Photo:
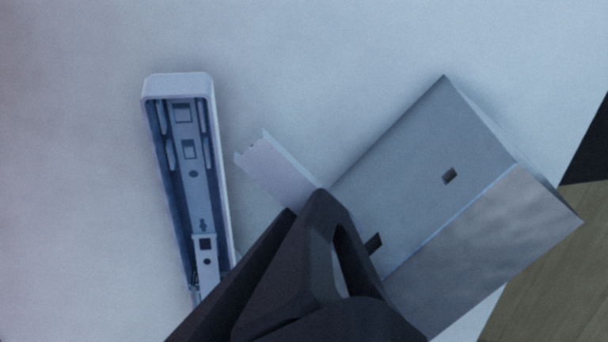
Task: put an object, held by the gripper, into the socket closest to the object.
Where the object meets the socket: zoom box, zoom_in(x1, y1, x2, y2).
zoom_in(240, 120, 440, 320)
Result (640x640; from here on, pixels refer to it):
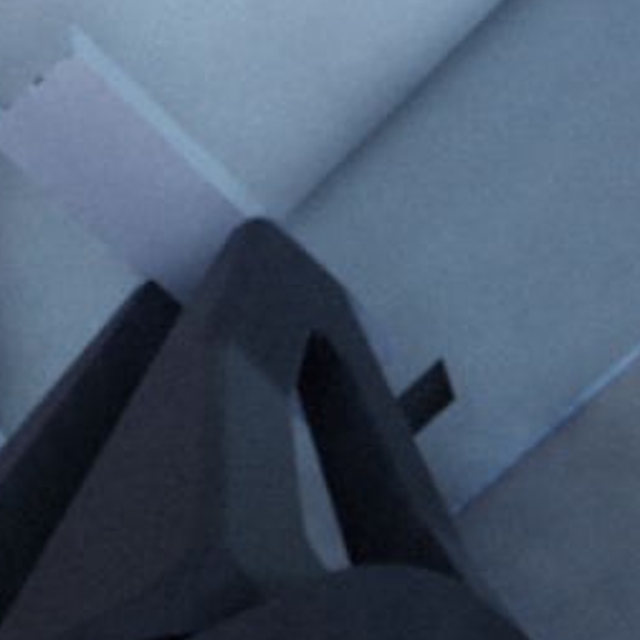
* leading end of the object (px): [345, 375]
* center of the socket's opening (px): [405, 416]
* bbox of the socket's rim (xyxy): [358, 357, 455, 476]
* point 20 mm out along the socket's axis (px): [275, 330]
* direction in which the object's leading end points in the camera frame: [0.65, 0.63, 0.42]
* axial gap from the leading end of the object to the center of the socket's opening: 9.6 mm
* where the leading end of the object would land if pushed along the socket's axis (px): [406, 415]

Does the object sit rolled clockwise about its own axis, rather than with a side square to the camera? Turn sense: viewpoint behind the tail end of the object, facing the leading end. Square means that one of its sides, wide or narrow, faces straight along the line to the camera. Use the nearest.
yes

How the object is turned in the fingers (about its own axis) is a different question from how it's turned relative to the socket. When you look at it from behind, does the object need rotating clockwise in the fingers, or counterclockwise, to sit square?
clockwise

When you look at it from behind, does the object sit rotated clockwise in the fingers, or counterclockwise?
counterclockwise

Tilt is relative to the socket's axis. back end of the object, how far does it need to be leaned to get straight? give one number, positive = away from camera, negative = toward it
+3°

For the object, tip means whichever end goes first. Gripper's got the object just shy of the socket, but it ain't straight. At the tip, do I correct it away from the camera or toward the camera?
Toward
